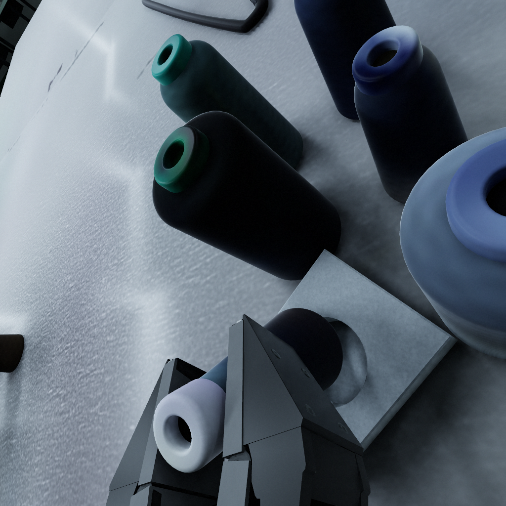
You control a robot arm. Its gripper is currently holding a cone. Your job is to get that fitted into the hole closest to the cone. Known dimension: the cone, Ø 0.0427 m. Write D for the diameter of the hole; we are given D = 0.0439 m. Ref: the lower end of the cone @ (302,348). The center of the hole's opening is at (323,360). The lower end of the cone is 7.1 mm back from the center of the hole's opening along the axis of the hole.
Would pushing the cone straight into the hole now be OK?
No. Tilt the cone's rear end 16° up in the image and 7° away from the camera, pivoting on its leading end. Shift the cone 4.8 mm down in the image and 8.6 mm toward the camera. Then guide it straight in.
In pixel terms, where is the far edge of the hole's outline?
(286,357)
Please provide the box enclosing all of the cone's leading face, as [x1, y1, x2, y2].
[266, 307, 343, 391]
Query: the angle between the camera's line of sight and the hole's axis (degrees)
24°
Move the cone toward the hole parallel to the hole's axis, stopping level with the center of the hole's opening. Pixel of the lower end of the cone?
(308,349)
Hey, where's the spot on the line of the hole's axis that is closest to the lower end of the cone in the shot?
(317,360)
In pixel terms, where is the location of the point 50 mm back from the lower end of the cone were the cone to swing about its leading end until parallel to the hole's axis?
(241,343)
